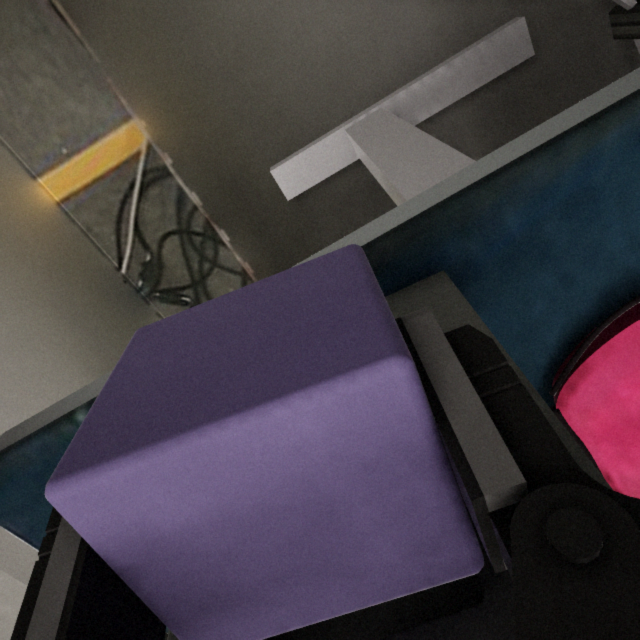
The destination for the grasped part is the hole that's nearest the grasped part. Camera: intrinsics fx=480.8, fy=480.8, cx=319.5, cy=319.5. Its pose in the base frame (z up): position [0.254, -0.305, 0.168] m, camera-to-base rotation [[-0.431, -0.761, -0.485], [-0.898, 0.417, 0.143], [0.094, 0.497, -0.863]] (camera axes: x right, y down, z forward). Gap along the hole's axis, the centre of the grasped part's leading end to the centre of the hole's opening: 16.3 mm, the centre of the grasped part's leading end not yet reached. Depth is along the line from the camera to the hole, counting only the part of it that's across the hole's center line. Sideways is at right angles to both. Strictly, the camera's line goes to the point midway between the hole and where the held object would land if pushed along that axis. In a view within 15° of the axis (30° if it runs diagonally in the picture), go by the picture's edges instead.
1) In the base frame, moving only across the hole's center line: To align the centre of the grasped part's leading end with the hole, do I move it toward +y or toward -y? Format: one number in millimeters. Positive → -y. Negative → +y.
-5
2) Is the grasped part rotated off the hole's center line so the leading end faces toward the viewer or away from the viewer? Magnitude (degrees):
1.3° toward
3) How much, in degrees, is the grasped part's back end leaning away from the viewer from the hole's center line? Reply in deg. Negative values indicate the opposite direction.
1.3
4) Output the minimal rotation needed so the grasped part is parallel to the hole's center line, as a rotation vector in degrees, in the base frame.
[0, -3, 4]
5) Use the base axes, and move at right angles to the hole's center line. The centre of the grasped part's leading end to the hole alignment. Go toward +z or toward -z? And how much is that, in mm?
6 mm -z
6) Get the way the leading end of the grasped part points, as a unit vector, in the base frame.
[-1.00, 0.08, 0.06]
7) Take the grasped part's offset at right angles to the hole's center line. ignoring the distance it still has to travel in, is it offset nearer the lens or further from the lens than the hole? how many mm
nearer the lens, 7 mm
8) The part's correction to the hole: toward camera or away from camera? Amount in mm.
Away from camera, 7 mm.
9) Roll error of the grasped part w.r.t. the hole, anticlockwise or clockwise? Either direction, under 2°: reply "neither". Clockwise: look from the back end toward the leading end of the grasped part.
neither
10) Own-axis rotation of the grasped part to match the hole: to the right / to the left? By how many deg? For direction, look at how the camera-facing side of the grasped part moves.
0.2° right
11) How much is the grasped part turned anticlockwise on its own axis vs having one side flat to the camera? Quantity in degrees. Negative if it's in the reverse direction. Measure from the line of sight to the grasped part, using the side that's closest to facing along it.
-18.7
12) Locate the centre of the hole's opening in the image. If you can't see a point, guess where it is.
(335, 538)
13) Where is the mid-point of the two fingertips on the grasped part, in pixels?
(275, 415)
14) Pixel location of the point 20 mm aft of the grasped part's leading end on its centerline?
(289, 446)
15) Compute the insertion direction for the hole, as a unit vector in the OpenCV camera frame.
[0.43, 0.76, 0.49]
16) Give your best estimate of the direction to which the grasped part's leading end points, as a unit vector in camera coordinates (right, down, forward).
[0.37, 0.82, 0.44]
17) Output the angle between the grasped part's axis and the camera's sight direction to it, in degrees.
44.0
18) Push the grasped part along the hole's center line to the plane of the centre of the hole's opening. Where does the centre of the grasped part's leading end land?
(357, 552)
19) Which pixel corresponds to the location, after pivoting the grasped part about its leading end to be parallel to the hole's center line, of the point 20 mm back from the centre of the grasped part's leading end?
(282, 453)
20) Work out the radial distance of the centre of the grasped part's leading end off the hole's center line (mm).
7
